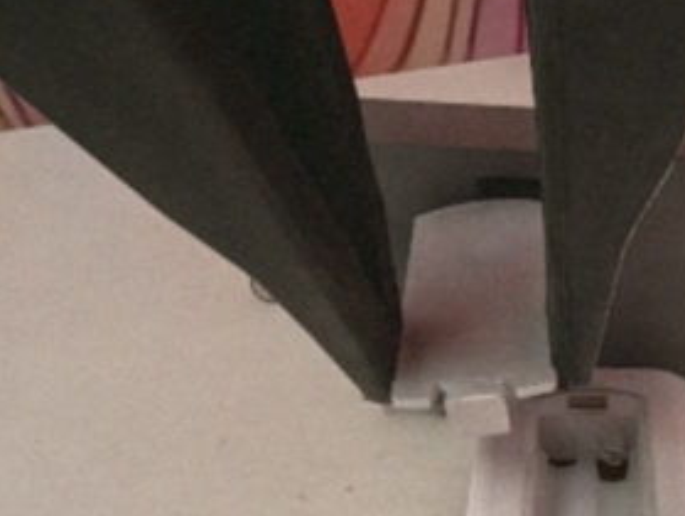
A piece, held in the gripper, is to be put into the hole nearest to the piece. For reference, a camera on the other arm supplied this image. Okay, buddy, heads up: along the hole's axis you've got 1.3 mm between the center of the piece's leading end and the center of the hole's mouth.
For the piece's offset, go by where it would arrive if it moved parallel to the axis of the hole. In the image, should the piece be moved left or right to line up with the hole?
Right

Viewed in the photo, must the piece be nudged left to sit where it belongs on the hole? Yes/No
No

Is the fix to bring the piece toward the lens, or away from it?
Toward the lens, 5 mm.

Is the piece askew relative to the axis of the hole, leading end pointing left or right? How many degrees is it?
5 degrees left

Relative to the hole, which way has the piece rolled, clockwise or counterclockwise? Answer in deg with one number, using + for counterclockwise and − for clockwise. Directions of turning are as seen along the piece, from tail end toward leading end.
8

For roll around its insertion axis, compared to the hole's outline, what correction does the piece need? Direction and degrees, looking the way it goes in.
Clockwise 8°
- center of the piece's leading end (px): [478, 207]
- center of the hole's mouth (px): [546, 195]
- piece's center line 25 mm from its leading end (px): [477, 273]
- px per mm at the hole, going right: 5.1
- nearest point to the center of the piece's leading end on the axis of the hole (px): [545, 198]
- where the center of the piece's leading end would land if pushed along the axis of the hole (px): [479, 204]
